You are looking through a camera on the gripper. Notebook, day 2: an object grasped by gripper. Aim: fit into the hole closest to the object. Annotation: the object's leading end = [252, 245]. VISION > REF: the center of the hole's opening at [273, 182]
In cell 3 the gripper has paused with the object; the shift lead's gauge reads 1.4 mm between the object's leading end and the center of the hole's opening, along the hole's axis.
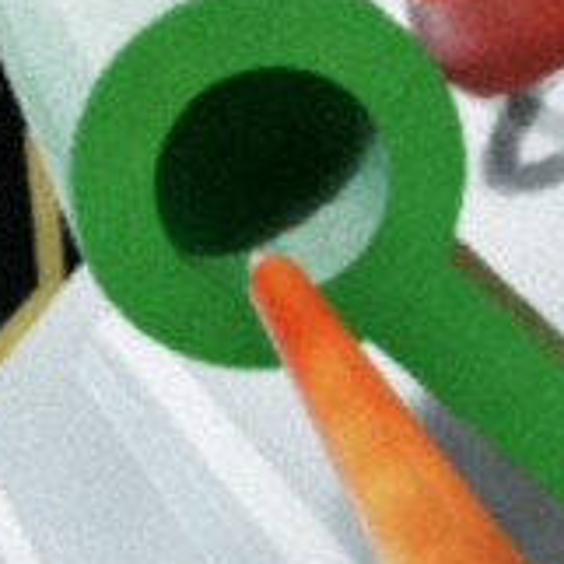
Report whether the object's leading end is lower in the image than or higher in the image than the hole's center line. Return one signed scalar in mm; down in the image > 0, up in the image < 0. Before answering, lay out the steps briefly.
Leading end at [252, 245], hole at [273, 182]
Gap along the axis ≈ 1.4 mm
Pushed straight in, it lands at [247, 238]
Its miss has a component of 53.2 px down in the image
Scale that way ≈ 19.29 px/mm
Offset = 53.2 / 19.29 = 2.8 mm
So: 2.8

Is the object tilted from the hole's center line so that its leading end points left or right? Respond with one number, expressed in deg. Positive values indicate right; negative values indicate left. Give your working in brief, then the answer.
Leading end at [252, 245]
20 mm back along its center line: [418, 513]
If it were straight, that would be at [338, 380]
The difference has a component of 87.3 px right
At about 22.85 px/mm, that's 87.3 / 22.85 = 3.8 mm
Its back end leans asin(3.8 / 20) = 11° that way, so its leading end points left
So: -11

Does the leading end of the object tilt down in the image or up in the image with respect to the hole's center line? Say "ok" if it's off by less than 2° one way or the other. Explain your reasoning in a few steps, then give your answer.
Leading end at [252, 245]
20 mm back along its center line: [418, 513]
If it were straight, that would be at [338, 380]
The difference has a component of 157.5 px down in the image
At about 21.73 px/mm, that's 157.5 / 21.73 = 7.2 mm
Its back end leans asin(7.2 / 20) = 21° that way, so its leading end points up in the image
So: Up

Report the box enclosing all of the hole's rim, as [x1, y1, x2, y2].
[155, 67, 389, 295]

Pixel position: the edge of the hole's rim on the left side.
[154, 191]

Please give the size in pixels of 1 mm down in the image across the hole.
19.4

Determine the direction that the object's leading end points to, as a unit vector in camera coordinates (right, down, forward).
[-0.44, -0.59, 0.68]

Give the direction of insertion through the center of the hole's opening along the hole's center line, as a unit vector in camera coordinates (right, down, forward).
[-0.28, -0.28, 0.92]

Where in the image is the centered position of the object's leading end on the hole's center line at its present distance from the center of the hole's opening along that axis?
[279, 190]
